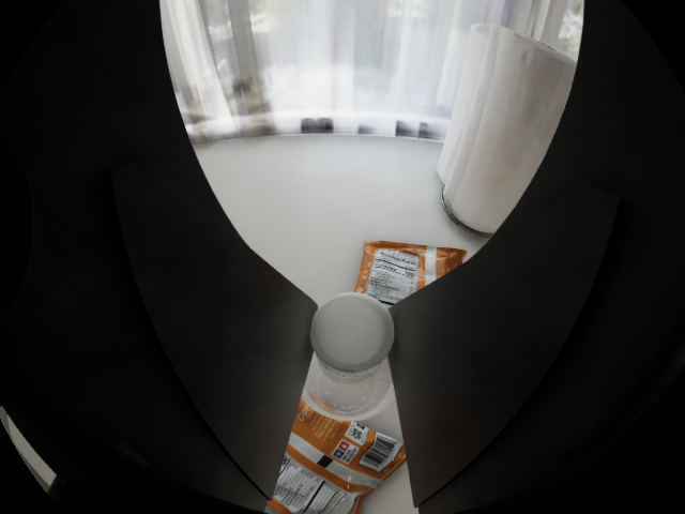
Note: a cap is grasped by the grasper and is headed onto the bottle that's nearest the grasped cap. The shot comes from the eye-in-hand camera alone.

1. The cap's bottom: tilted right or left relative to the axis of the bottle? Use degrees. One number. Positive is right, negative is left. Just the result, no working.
1
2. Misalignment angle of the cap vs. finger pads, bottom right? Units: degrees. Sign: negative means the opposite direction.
0
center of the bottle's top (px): x=350, y=350
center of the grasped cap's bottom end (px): x=351, y=340
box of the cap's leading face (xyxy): [314, 305, 389, 377]
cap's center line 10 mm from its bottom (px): x=352, y=333
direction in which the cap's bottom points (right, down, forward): [0.01, 0.52, 0.85]
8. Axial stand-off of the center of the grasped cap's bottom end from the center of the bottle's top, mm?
Can't tell exactly when looking along the axis: about 13 to 25 mm. A side view would settle it.
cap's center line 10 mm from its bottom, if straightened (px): x=352, y=332
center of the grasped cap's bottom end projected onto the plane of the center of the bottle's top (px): x=350, y=349
